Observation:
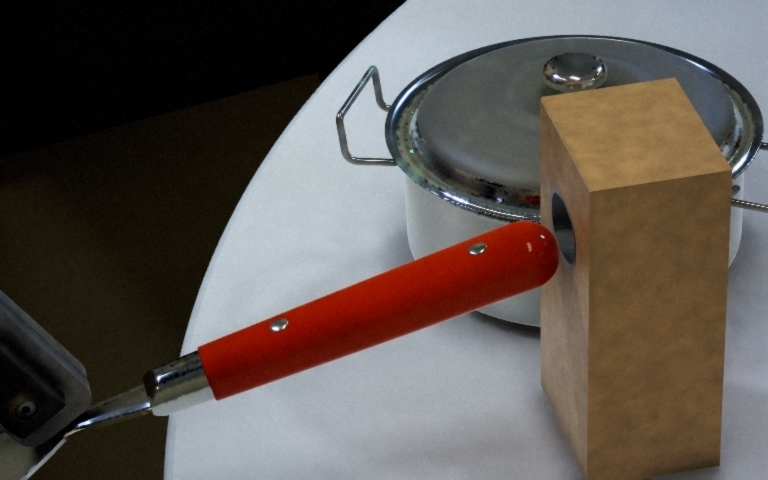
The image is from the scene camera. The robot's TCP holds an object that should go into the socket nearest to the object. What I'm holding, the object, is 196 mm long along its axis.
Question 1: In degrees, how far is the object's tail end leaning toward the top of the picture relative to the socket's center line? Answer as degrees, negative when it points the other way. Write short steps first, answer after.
Leading end at (557, 242)
50 mm back along its center line: (358, 318)
If it were straight, that would be at (349, 274)
The difference has a component of 44.5 px toward the bottom of the picture
At about 4.29 px/mm, that's 44.5 / 4.29 = 10.4 mm
Its tail end leans asin(10.4 / 50) = 12° that way, so its leading end points toward the top of the picture
=> -12
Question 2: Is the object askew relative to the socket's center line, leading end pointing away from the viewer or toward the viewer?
toward
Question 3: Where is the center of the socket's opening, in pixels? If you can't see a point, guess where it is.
(562, 228)
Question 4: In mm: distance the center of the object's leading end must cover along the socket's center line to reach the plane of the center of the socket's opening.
1.4 mm
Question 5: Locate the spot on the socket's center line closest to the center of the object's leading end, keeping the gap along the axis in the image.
(557, 229)
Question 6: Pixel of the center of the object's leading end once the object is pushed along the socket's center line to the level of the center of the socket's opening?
(563, 241)
